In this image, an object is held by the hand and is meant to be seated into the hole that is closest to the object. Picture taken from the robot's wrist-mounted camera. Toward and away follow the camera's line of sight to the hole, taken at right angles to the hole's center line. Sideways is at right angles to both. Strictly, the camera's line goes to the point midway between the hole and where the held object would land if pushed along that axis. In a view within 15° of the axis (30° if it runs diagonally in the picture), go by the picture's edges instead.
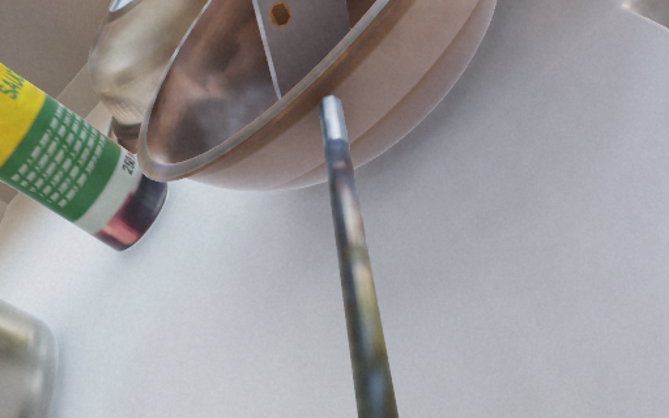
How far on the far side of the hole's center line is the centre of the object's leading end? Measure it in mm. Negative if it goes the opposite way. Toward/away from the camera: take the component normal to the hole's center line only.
+3.7
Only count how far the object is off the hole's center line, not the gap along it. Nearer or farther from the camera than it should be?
farther
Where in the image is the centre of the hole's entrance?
(280,14)
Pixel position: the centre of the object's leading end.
(330,106)
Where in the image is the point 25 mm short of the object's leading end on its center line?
(336,143)
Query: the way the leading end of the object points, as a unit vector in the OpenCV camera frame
[-0.07, -0.55, 0.83]
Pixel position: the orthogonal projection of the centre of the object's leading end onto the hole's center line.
(326,96)
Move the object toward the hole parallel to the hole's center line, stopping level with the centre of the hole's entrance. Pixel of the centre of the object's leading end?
(283,22)
